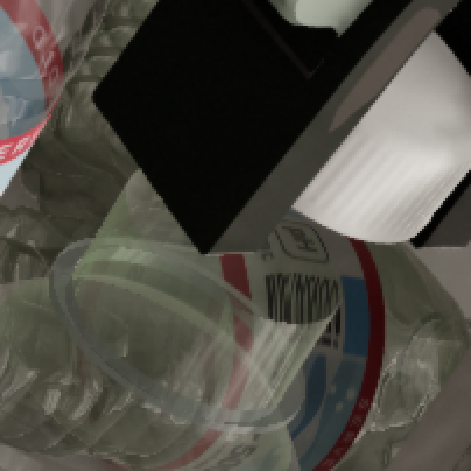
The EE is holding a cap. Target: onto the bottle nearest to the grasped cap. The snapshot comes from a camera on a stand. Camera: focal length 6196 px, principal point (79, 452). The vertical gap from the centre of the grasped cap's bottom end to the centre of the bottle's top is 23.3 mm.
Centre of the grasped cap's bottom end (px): (313, 139)
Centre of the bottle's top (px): (181, 327)
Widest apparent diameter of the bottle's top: 287 px
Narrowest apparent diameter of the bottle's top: 137 px
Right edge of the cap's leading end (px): (424, 225)
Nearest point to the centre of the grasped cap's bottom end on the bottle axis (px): (294, 147)
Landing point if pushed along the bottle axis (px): (200, 319)

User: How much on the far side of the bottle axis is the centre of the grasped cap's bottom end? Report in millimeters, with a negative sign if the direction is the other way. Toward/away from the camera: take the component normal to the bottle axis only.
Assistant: 3.6

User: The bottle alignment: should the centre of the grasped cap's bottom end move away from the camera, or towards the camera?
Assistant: Towards

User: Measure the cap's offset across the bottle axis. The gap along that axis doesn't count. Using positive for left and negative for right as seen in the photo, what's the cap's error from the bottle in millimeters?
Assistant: -1.2 mm

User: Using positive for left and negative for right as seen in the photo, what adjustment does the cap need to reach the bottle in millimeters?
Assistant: +1.2 mm

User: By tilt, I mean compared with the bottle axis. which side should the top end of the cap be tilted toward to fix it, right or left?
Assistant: left

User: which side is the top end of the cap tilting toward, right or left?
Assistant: right

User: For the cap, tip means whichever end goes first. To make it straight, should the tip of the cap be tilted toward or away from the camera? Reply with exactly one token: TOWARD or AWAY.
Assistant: TOWARD
